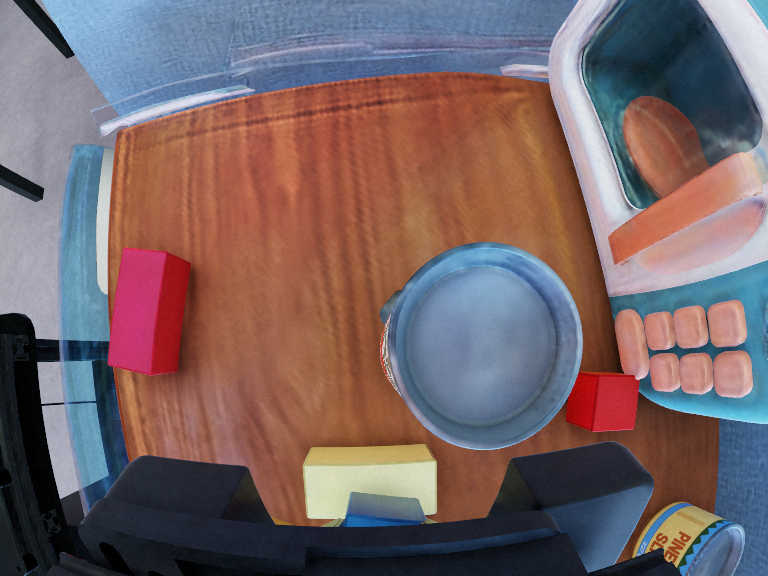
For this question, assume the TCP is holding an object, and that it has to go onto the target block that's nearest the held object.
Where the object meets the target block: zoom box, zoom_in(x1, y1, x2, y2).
zoom_in(250, 316, 510, 576)
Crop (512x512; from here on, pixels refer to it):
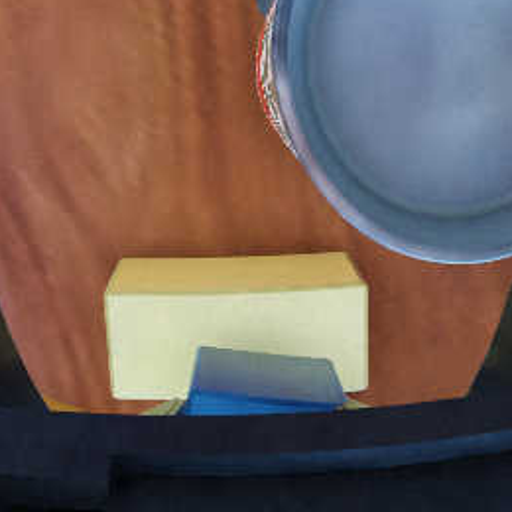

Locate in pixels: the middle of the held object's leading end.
[256, 413]

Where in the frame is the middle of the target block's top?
[237, 346]

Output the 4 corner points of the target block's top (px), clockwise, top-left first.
[102, 290], [368, 282], [368, 391], [111, 400]

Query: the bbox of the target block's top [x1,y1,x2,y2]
[102, 282, 368, 400]

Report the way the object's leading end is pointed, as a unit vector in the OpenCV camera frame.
[-0.03, 0.21, 0.98]

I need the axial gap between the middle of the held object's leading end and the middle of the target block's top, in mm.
14.5

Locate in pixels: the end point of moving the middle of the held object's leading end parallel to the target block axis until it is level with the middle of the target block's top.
[254, 386]

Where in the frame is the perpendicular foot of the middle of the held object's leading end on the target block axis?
[239, 371]

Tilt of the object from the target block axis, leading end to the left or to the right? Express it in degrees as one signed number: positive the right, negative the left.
1

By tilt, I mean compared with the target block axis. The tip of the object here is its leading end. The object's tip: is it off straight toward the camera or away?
Away, by 4°.

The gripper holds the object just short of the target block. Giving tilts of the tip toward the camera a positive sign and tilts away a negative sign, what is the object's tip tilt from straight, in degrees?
-4°

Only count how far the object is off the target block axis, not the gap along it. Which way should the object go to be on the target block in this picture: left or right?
left

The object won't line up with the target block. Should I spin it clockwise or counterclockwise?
Spin it 9° counterclockwise.

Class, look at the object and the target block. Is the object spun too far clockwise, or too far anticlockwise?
clockwise

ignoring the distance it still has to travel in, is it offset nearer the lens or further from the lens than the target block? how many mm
further from the lens, 10.9 mm

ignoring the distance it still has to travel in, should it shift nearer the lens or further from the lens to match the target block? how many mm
nearer the lens, 10.9 mm

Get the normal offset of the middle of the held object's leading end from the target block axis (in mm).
11.4
